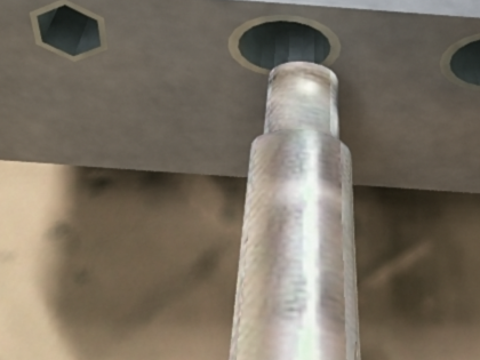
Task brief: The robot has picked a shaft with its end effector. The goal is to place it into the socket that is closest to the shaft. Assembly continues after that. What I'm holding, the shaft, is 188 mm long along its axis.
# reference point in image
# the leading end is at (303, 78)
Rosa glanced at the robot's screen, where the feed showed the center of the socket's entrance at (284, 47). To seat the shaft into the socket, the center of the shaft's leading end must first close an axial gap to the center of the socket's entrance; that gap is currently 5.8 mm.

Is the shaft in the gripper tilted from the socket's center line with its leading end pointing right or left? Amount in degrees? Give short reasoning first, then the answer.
Leading end at (303, 78)
30 mm back along its center line: (298, 228)
If it were straight, that would be at (300, 223)
The difference has a component of 2.1 px left
At about 6.8 px/mm, that's 2.1 / 6.8 = 0.3 mm
Its back end leans asin(0.3 / 30) = 1° that way, so its leading end points right
=> 1° right
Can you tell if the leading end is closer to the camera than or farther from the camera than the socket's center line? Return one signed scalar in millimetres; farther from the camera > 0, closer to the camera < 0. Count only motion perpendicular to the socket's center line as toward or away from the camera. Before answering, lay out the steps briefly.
Leading end at (303, 78), socket at (284, 47)
Gap along the axis ≈ 5.8 mm
Pushed straight in, it lands at (303, 56)
Its miss has a component of 8.7 px farther from the camera
Scale that way ≈ 3.95 px/mm
Offset = 8.7 / 3.95 = 2.2 mm
=> 2.2
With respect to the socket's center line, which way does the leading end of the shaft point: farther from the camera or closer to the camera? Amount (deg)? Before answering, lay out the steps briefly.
Leading end at (303, 78)
30 mm back along its center line: (298, 228)
If it were straight, that would be at (300, 223)
The difference has a component of 4.4 px farther from the camera
At about 3.93 px/mm, that's 4.4 / 3.93 = 1.1 mm
Its back end leans asin(1.1 / 30) = 2° that way, so its leading end points closer to the camera
=> 2° closer
